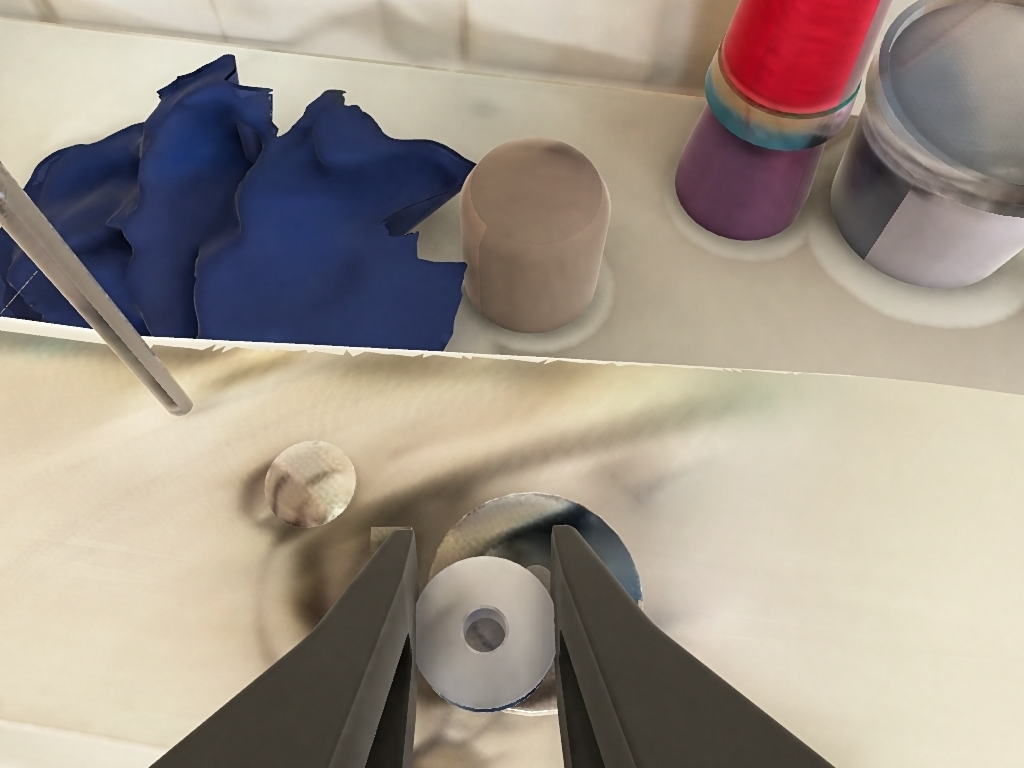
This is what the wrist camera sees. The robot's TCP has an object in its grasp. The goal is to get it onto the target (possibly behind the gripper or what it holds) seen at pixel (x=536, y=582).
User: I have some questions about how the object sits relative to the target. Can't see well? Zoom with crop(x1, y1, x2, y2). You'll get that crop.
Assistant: crop(390, 498, 660, 768)
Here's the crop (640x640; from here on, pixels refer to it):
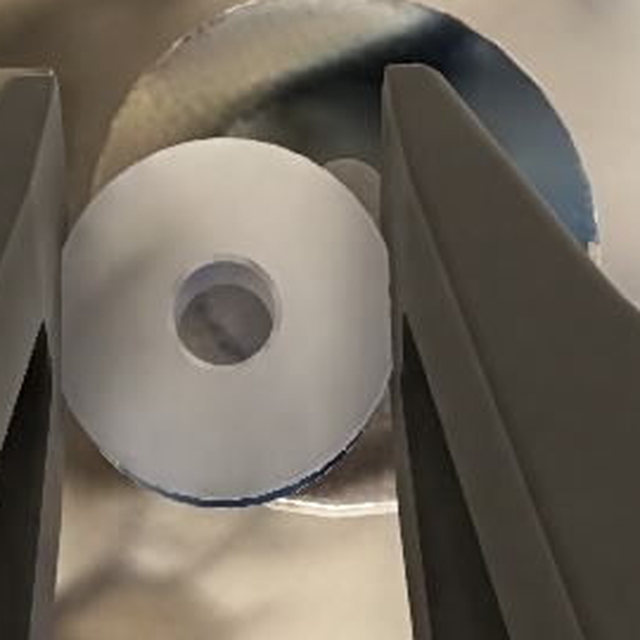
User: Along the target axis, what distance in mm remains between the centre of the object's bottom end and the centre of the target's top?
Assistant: Can't tell exactly from nearly end-on: about 1 to 16 mm. A side view would settle it.
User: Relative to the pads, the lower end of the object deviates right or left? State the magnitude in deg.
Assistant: 0.0°
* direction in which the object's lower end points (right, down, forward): [-0.02, 0.41, 0.91]
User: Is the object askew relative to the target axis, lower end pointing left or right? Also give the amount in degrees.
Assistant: 0.1° right
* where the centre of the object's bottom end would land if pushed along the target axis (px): (226, 340)
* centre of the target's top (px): (346, 200)
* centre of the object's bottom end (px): (226, 333)
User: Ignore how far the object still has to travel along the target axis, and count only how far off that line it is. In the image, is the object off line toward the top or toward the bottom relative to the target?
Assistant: Toward the bottom
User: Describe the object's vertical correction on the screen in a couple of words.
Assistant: Move it up
